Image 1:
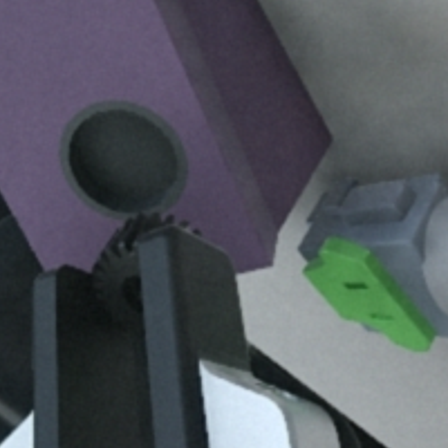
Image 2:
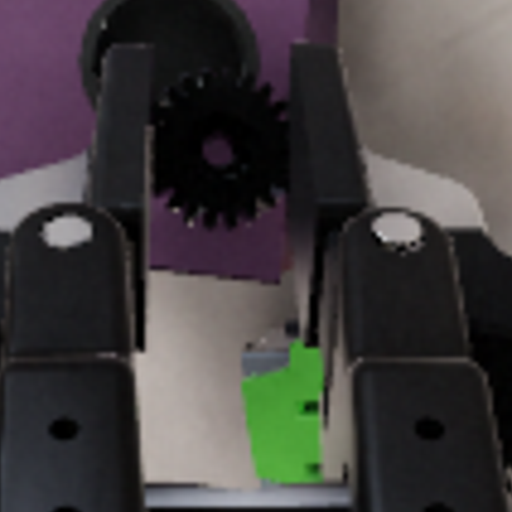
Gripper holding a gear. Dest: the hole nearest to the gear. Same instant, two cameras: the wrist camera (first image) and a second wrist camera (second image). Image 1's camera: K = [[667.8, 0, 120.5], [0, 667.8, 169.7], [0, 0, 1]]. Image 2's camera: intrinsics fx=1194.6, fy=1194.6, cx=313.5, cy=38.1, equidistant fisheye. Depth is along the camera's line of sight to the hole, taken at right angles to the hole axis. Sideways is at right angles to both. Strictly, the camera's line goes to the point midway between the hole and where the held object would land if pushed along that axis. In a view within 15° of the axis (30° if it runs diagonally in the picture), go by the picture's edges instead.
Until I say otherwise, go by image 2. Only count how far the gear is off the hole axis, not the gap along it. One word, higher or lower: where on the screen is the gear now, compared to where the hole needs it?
lower

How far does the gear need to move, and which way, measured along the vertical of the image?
16.1 mm toward the top

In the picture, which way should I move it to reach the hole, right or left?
left
